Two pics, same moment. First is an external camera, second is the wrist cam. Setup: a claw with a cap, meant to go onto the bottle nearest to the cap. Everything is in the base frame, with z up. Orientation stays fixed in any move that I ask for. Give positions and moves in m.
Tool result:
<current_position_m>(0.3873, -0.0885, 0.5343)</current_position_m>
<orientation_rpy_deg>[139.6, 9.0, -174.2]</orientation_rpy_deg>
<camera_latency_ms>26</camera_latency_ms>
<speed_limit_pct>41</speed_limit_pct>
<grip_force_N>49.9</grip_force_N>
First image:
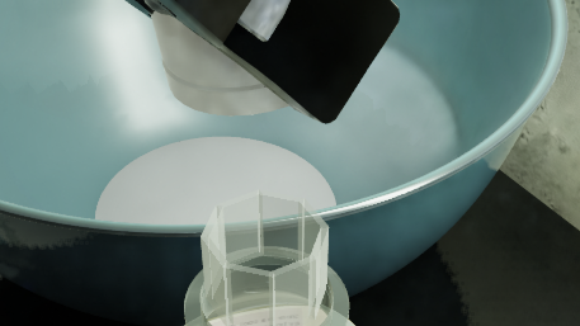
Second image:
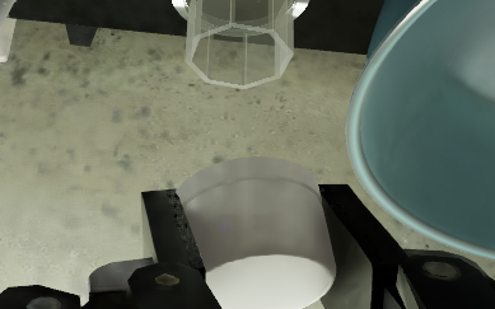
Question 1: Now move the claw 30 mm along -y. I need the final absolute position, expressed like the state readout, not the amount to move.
(0.3873, -0.1185, 0.5343)
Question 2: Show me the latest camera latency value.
26 ms
